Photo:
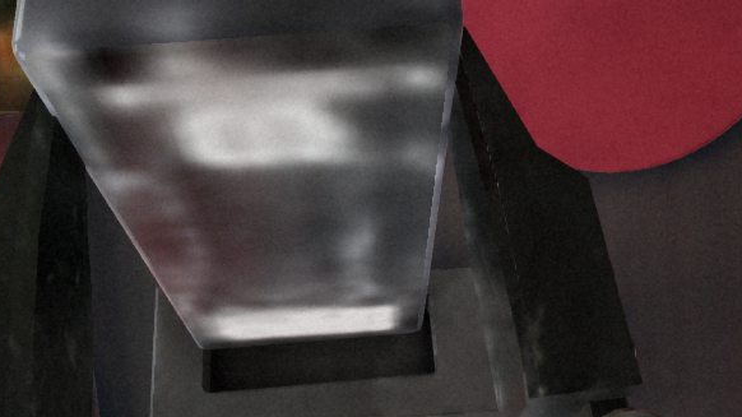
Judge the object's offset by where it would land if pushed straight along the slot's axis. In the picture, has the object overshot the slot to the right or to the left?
It has overshot to the left.
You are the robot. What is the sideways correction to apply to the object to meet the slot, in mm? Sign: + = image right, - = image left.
+0.7 mm
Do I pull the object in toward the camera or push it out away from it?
Pull it in toward the camera, 4.6 mm.
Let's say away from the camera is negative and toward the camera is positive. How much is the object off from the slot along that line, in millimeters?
-4.6 mm
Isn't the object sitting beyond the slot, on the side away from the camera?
Yes
